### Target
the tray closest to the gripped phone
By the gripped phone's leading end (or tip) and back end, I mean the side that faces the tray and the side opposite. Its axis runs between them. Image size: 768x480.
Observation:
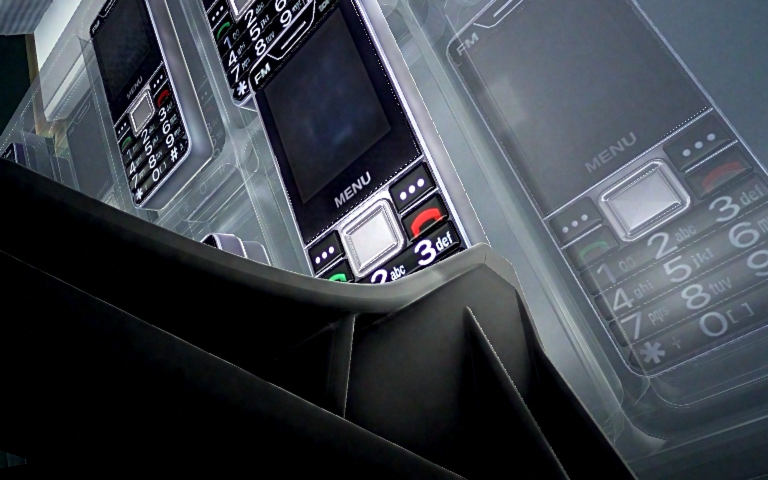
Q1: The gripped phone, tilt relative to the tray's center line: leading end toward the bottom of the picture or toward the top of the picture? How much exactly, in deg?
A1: 0°

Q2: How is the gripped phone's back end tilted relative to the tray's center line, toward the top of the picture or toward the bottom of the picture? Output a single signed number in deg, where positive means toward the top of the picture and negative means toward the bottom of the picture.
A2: 0

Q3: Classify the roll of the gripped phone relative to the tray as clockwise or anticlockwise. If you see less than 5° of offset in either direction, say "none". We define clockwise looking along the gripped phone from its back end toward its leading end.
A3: none

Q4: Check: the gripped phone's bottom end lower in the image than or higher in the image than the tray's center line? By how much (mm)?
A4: Higher, 22.5 mm

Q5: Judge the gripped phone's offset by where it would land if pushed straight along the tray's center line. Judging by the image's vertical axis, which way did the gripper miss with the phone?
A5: Up

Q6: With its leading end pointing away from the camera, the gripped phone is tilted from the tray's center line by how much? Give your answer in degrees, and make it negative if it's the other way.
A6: -2

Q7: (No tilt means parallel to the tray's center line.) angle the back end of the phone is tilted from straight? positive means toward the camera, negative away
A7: -2°

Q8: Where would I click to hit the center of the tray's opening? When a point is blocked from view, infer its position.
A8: [381, 260]

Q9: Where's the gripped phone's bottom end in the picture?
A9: [381, 184]

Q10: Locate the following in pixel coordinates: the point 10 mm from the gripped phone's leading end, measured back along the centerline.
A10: [358, 180]

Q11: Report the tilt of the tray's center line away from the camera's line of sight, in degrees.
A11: 39°

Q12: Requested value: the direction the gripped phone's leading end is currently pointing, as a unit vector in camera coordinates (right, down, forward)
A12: [0.65, 0.05, 0.76]

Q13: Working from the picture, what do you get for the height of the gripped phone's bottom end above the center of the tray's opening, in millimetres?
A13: 1.8 mm

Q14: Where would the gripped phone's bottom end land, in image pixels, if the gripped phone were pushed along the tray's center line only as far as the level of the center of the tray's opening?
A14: [385, 185]

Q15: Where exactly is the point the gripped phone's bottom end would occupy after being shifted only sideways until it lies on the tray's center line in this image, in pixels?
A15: [377, 260]
